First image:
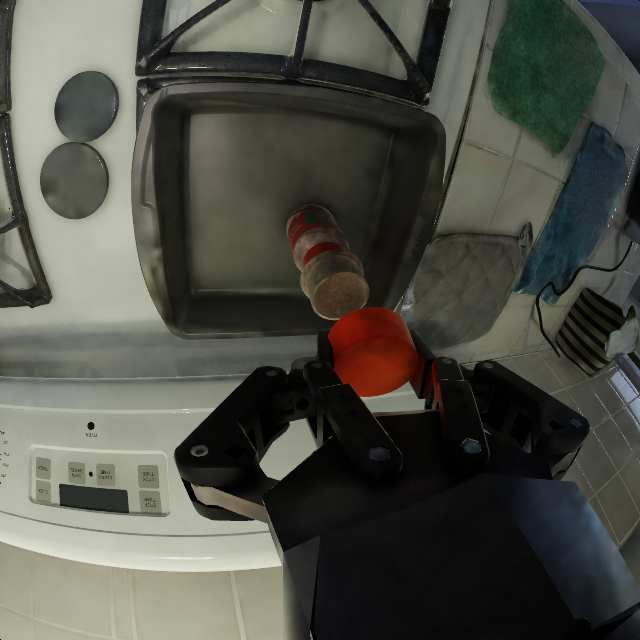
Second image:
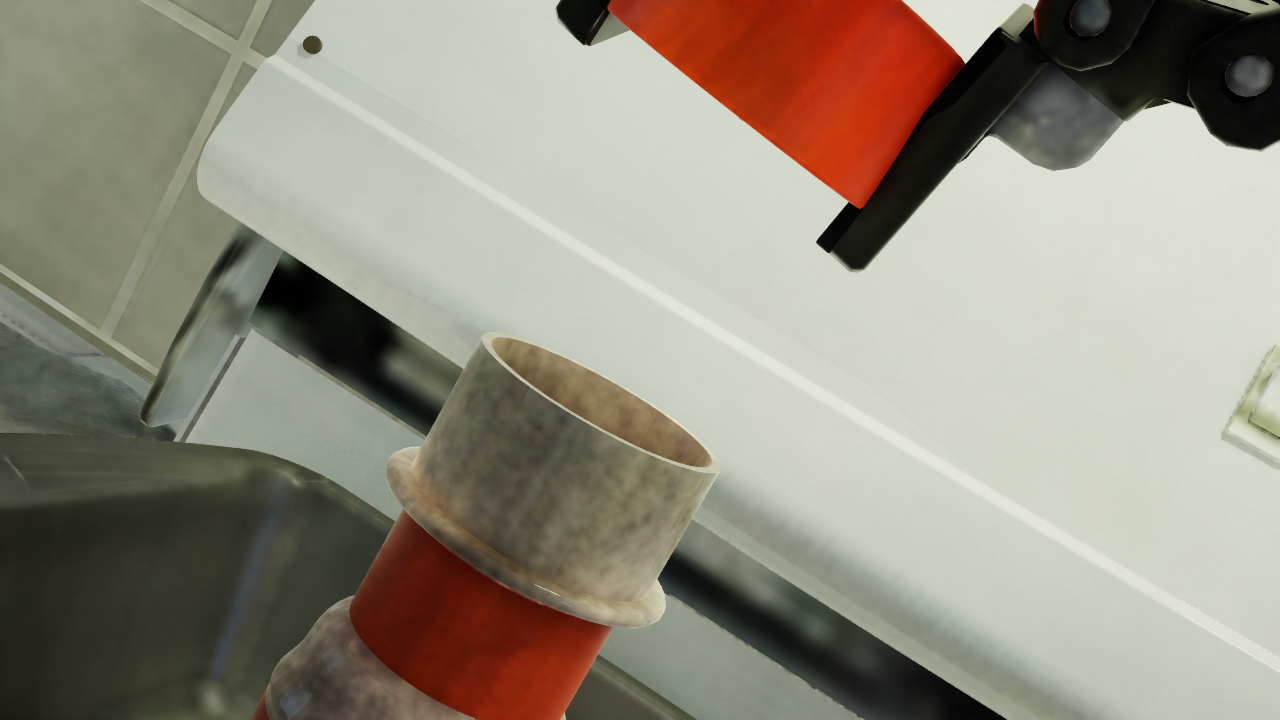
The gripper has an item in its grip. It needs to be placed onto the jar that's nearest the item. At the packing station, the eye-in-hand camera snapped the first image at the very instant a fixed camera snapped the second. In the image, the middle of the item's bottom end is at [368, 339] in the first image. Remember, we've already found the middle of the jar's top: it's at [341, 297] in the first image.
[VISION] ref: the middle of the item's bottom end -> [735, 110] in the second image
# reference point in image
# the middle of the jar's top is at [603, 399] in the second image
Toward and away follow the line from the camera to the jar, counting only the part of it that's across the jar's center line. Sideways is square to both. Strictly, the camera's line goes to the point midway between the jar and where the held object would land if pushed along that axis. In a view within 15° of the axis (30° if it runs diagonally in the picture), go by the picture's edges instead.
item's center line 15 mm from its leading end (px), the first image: [372, 360]
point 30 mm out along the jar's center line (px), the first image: [354, 329]
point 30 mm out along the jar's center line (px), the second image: [706, 212]
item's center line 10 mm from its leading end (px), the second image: [782, 49]
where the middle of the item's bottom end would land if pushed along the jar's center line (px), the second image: [580, 394]
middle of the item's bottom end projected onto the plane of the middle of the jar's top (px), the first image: [345, 290]
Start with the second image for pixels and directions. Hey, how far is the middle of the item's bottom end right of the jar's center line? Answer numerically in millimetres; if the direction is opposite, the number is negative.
-3
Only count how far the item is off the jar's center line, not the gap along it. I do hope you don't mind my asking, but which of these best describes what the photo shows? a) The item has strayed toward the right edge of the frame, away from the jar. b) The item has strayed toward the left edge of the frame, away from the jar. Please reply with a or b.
b
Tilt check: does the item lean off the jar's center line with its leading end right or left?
left
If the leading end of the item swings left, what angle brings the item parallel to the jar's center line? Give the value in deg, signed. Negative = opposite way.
-9.2
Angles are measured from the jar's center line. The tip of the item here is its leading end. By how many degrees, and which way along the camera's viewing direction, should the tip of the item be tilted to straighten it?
2.2° toward the camera
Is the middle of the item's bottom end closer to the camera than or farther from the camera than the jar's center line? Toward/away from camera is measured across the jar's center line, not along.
closer
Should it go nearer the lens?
No
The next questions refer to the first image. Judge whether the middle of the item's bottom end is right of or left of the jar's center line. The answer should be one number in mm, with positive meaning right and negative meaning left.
4
